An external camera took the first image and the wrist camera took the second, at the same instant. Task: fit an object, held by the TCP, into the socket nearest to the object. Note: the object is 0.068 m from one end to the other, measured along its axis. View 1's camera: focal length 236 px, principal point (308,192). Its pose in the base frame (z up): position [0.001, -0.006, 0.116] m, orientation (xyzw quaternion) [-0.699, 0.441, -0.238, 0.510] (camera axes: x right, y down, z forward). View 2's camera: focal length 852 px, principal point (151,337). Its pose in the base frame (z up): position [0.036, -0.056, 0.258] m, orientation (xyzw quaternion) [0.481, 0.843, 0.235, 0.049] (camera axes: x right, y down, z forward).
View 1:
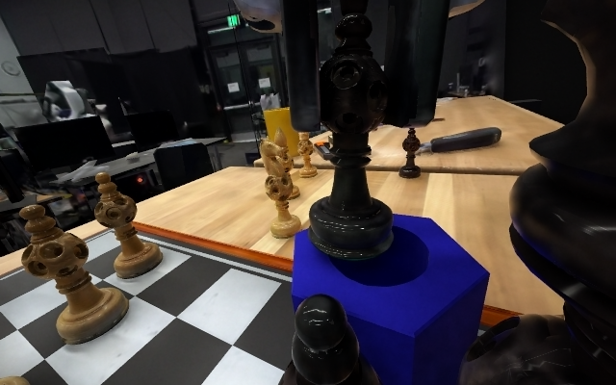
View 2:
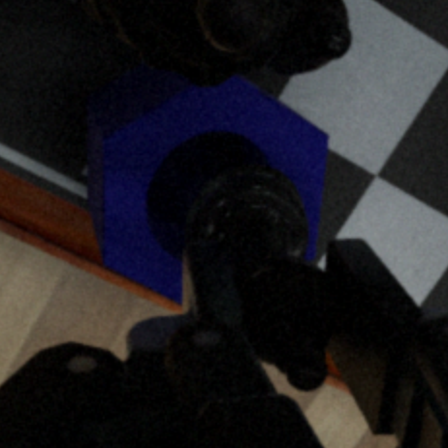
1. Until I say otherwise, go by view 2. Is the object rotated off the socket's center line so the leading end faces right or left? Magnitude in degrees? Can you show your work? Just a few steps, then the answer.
Leading end at (247,226)
50 mm back along its center line: (287,325)
If it were straight, that would be at (313,315)
The difference has a component of 25.1 px left
At about 5.27 px/mm, that's 25.1 / 5.27 = 4.8 mm
Its tail end leans asin(4.8 / 50) = 6° that way, so its leading end points right
So: 6 degrees right

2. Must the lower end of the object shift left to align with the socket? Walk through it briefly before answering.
Leading end at (247,226), socket at (214,201)
Gap along the axis ≈ 3.1 mm
Pushed straight in, it lands at (244,221)
Its miss has a component of 30.3 px right
Scale that way ≈ 4.13 px/mm
Offset = 30.3 / 4.13 = 7.3 mm
So: Yes

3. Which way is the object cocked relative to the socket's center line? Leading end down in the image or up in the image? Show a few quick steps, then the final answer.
Leading end at (247,226)
50 mm back along its center line: (287,325)
If it were straight, that would be at (313,315)
The difference has a component of 8.7 px down in the image
At about 4.93 px/mm, that's 8.7 / 4.93 = 1.8 mm
Its tail end leans asin(1.8 / 50) = 2° that way, so its leading end points up in the image
So: Up

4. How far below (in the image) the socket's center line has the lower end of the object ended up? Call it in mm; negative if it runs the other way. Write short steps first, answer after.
Leading end at (247,226), socket at (214,201)
Gap along the axis ≈ 3.1 mm
Pushed straight in, it lands at (244,221)
Its miss has a component of 21.4 px down in the image
Scale that way ≈ 4.05 px/mm
Offset = 21.4 / 4.05 = 5.3 mm
So: +5.3
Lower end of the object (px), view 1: (347,234)
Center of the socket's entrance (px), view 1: (373,248)
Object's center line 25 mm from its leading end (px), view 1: (350,161)
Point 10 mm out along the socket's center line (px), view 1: (373,221)
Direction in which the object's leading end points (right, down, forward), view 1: [0.02, 0.94, 0.33]
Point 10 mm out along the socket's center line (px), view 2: (224,215)
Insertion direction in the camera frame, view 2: [-0.14, -0.44, 0.88]
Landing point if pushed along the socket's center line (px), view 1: (347,242)
